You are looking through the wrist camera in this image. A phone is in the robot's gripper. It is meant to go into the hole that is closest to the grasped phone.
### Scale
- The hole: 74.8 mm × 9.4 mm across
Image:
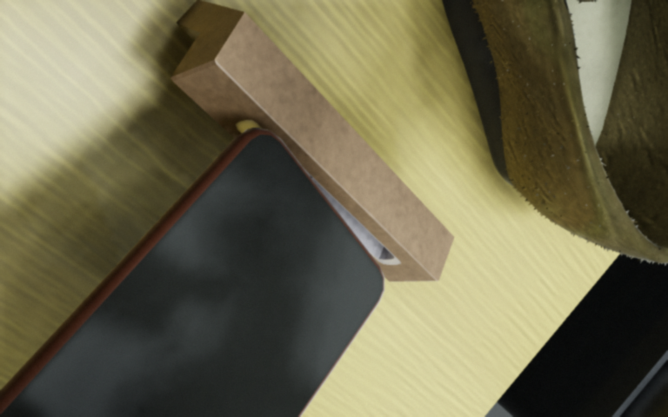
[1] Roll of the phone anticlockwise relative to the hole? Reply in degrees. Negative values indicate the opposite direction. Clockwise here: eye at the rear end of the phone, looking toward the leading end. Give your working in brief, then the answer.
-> Across its leading end, its midline runs from [266, 126] to [381, 273]
Matched to the hole, that would run from [267, 126] to [380, 273]
So it's rolled about 1° anticlockwise
Final answer: 1
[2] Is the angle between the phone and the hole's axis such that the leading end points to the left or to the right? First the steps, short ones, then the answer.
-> Leading end at [327, 204]
50 mm back along its center line: [230, 327]
If it were straight, that would be at [261, 345]
The difference has a component of 35.9 px to the left
At about 3.5 px/mm, that's 35.9 / 3.5 = 10.3 mm
Its rear end leans asin(10.3 / 50) = 12° that way, so its leading end points to the right
Final answer: Right
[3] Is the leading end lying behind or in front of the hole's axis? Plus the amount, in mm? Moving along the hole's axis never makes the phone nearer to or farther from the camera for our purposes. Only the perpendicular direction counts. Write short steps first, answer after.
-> Leading end at [327, 204], hole at [323, 199]
Gap along the axis ≈ 8.5 mm
Pushed straight in, it lands at [337, 183]
Its miss has a component of 19.9 px toward the viewer
Scale that way ≈ 1.43 px/mm
Offset = 19.9 / 1.43 = 13.9 mm
Final answer: In front, 13.9 mm
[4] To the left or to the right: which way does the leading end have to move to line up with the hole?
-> Left
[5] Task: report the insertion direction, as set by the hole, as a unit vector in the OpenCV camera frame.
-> [0.37, -0.81, 0.46]
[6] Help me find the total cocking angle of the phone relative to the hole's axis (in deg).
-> 12 degrees
